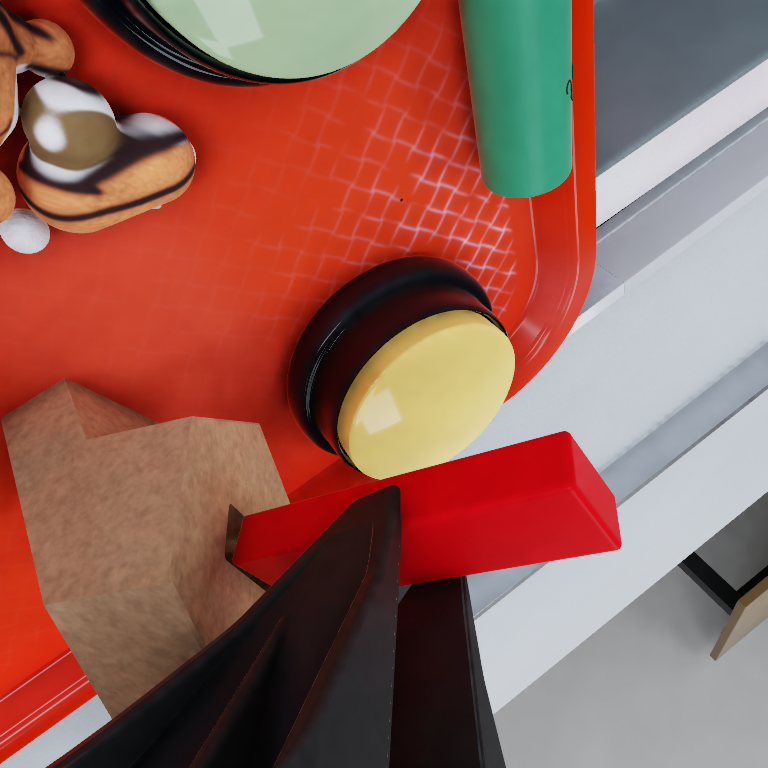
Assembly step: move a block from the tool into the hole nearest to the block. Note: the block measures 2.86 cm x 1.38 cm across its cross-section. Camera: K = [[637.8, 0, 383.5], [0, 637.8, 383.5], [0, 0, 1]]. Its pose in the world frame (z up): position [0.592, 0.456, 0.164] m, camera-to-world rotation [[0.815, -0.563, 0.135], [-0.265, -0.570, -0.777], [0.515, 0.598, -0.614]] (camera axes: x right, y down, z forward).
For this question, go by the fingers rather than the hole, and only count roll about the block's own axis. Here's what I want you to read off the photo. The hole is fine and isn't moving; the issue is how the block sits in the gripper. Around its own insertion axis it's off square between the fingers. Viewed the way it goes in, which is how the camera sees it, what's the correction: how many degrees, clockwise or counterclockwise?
10.1 degrees clockwise
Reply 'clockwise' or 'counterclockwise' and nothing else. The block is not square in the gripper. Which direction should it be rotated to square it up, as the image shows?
clockwise
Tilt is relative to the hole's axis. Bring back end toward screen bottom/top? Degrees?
Toward screen bottom, 1.7°
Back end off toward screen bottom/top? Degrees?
Toward screen top, 1.7°
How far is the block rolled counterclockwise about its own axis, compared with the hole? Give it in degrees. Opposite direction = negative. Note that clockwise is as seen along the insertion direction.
-6.3
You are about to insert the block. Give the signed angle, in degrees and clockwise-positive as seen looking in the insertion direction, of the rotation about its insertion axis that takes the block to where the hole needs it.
-6.3°
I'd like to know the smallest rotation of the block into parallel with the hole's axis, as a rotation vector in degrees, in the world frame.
[9, 7, -16]
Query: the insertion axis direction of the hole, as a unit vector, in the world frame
[-0.88, 0.00, -0.47]
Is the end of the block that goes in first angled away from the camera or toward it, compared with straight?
away
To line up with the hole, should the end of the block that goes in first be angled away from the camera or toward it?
toward
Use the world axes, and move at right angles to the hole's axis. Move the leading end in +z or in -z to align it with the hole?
-z
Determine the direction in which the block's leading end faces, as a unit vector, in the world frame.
[-0.77, -0.32, -0.55]
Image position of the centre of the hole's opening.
(251, 551)
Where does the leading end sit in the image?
(271, 560)
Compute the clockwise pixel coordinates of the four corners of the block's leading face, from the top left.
(242, 514), (308, 558), (299, 604), (228, 563)
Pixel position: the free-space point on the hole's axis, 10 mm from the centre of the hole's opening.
(285, 545)
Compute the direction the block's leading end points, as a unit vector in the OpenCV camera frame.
[-0.83, 0.29, 0.48]
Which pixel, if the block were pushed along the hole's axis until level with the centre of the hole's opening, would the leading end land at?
(253, 563)
